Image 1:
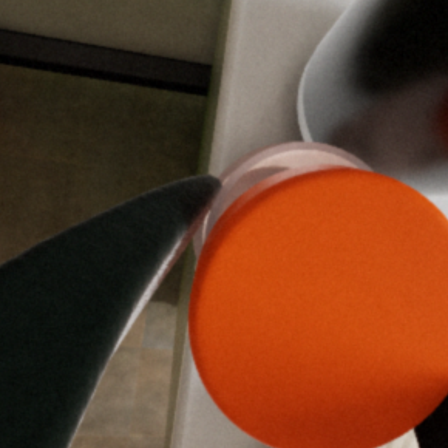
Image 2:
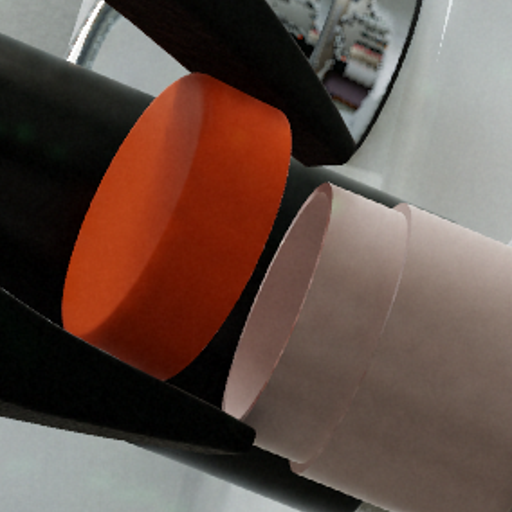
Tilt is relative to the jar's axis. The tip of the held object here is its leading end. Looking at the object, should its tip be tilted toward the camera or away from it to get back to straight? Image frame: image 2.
toward
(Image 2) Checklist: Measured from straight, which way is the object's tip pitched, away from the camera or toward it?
The tip is pitched 8° away from the camera.
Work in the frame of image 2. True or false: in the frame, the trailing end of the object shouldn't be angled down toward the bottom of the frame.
False
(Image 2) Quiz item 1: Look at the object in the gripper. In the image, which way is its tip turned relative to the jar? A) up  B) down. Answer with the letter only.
B
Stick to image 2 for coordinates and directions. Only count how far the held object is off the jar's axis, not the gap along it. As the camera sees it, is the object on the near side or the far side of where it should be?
the near side
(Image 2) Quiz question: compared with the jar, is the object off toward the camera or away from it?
Toward it
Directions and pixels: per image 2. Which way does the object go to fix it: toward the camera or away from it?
Away from the camera, 7 mm.
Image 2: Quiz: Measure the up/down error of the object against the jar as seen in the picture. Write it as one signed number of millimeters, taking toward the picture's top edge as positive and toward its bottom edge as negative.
+6 mm
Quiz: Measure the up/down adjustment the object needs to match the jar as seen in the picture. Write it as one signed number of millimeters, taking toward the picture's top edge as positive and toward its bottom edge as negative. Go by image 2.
-6 mm
